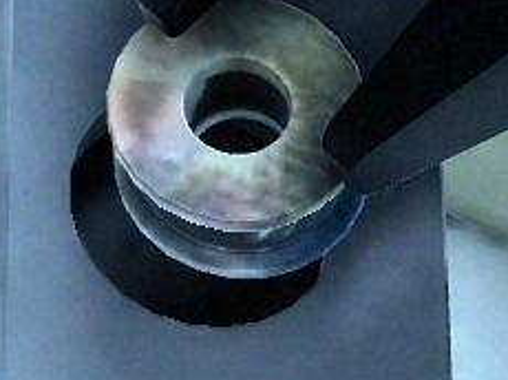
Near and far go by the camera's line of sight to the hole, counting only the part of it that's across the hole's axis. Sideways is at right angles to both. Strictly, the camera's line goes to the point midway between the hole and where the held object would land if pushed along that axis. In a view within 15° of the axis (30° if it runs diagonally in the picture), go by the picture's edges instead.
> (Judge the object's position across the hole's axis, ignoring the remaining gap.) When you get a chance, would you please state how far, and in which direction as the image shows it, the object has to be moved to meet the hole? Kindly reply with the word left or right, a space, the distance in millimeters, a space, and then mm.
left 1.6 mm

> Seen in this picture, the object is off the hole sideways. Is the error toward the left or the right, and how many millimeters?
Toward the right, 1.6 mm

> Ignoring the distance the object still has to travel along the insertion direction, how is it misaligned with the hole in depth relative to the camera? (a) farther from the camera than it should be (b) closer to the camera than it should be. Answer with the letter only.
a

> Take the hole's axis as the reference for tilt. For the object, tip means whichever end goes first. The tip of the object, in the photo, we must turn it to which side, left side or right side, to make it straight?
left

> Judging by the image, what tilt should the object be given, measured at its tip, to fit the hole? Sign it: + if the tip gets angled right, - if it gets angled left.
-8°
